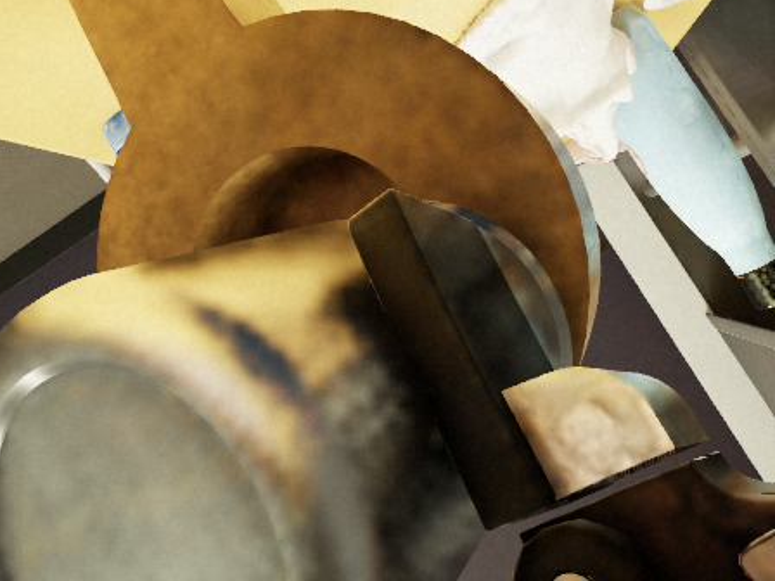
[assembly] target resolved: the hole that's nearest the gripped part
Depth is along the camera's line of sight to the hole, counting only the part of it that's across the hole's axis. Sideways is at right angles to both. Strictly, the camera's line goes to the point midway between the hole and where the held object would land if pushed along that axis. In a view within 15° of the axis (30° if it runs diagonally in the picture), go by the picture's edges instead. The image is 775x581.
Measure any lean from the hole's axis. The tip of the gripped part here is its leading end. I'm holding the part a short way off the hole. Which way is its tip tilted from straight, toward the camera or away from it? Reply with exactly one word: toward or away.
toward

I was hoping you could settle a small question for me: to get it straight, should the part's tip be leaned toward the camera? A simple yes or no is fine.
No

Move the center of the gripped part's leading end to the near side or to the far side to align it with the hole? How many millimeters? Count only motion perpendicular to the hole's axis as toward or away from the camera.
far side, 18.6 mm
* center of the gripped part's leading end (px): (419, 346)
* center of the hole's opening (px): (305, 283)
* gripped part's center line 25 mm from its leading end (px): (367, 382)
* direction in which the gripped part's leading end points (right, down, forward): [0.45, -0.11, 0.88]
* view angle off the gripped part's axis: 25°
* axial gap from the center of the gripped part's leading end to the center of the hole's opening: 3.3 mm
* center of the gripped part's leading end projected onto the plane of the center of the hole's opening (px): (424, 343)
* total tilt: 4°
